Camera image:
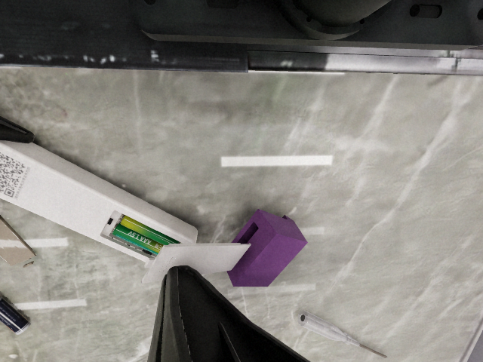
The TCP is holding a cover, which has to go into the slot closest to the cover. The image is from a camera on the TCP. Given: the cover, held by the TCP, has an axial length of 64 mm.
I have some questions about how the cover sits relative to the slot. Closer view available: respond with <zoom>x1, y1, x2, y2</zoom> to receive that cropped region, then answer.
<zoom>110, 170, 290, 350</zoom>
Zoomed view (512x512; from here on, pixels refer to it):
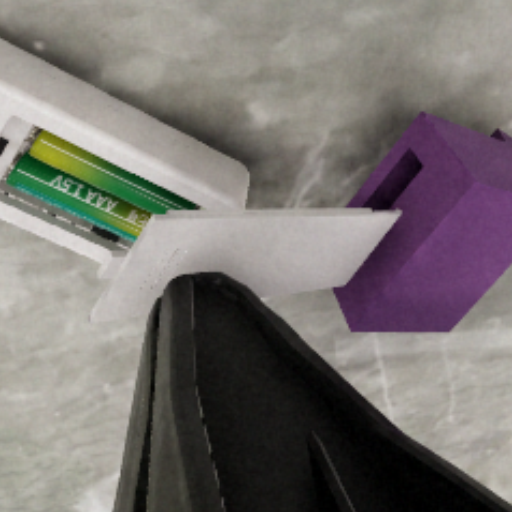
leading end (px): (374, 247)
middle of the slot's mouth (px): (382, 198)
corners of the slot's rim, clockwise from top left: (410, 146), (423, 166), (355, 250), (344, 228)
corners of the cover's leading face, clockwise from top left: (399, 209), (404, 214), (349, 284), (345, 278)
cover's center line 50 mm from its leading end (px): (183, 263)
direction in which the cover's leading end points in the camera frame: [0.65, 0.21, 0.73]
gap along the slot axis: 3 mm
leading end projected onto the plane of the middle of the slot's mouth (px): (382, 248)
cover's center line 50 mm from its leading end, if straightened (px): (178, 221)
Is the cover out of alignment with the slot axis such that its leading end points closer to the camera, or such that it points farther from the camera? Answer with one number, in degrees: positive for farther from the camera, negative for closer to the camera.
5.2
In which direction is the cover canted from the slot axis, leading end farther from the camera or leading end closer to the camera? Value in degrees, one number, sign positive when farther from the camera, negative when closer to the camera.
5.2
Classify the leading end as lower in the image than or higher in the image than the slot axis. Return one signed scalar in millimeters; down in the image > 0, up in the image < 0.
11
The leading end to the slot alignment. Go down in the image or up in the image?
up
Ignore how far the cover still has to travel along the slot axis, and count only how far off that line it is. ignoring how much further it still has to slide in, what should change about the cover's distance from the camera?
make it farther
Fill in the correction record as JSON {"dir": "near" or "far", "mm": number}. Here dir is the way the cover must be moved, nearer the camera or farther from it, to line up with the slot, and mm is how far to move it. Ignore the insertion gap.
{"dir": "far", "mm": 2}
